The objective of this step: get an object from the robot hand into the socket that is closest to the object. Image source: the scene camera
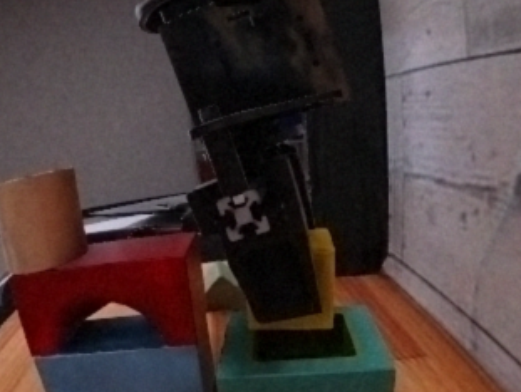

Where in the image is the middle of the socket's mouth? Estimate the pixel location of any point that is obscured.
(301, 335)
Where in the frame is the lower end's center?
(290, 313)
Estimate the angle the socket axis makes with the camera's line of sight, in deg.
62.9
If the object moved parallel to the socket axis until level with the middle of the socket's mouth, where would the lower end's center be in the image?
(291, 320)
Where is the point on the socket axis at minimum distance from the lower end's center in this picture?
(301, 327)
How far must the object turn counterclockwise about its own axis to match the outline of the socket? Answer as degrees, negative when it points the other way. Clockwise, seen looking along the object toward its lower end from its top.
2.8
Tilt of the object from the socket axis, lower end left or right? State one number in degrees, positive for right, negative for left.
-1.7
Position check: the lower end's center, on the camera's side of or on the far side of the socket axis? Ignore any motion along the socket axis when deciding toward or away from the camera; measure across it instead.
far side
